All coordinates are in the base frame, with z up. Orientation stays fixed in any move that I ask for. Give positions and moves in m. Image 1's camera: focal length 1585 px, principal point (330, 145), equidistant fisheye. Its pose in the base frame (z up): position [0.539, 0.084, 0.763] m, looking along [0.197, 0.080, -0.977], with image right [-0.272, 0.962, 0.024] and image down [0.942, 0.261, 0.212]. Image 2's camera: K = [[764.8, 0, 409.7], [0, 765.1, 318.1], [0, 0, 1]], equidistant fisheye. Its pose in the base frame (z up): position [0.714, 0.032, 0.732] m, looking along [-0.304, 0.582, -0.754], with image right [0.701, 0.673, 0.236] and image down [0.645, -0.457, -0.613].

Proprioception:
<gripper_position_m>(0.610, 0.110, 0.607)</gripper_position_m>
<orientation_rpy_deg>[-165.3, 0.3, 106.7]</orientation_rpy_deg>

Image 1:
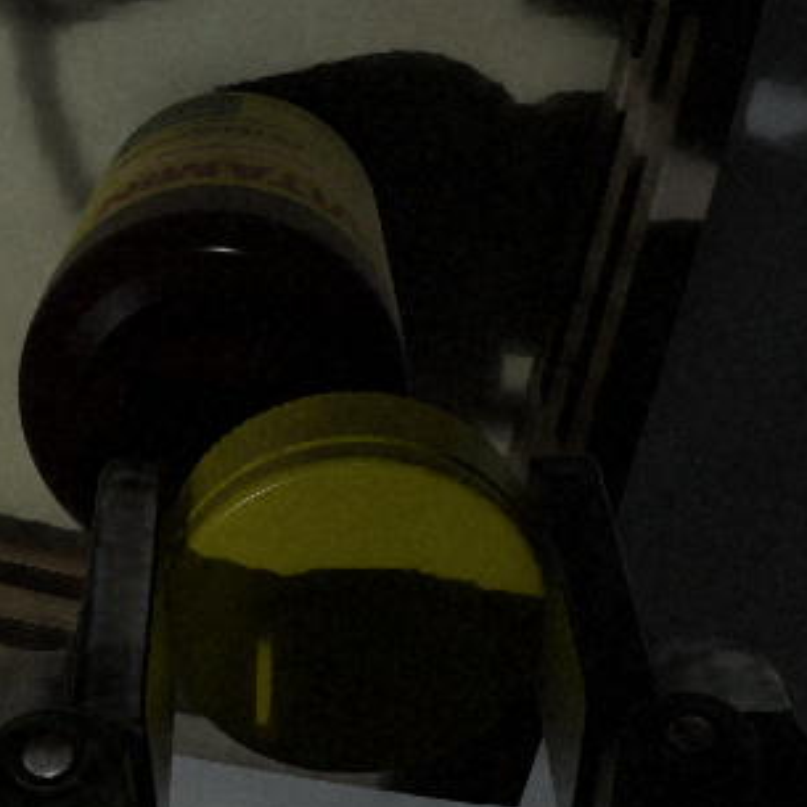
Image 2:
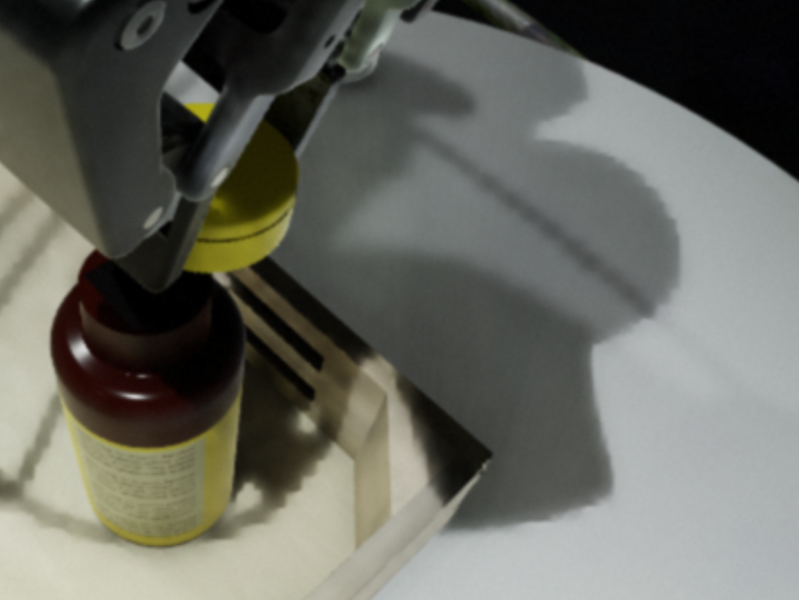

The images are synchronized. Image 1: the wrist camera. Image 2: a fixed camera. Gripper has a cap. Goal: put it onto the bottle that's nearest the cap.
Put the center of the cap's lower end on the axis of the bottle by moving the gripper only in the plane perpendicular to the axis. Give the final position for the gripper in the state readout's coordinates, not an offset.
(0.611, 0.093, 0.607)
